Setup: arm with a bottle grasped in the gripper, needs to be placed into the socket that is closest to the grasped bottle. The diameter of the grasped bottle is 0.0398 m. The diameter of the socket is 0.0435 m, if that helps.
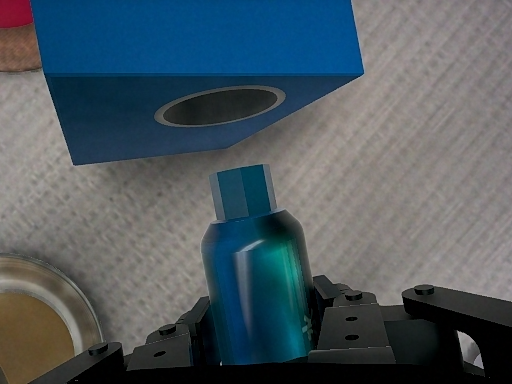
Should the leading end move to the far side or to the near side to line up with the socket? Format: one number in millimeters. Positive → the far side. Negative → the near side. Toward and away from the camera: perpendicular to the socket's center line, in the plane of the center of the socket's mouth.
0
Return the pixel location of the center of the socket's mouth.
(221, 109)
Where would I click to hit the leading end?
(239, 169)
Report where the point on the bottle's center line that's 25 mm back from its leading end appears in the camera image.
(251, 234)
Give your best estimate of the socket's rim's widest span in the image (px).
116
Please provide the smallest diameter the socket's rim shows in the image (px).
31
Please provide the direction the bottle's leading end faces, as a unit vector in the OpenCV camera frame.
[-0.18, -0.98, -0.01]
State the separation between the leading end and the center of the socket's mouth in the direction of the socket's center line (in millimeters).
24
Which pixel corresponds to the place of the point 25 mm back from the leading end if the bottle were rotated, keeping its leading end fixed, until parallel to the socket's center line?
(251, 234)
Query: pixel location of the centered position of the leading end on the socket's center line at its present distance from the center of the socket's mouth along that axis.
(232, 170)
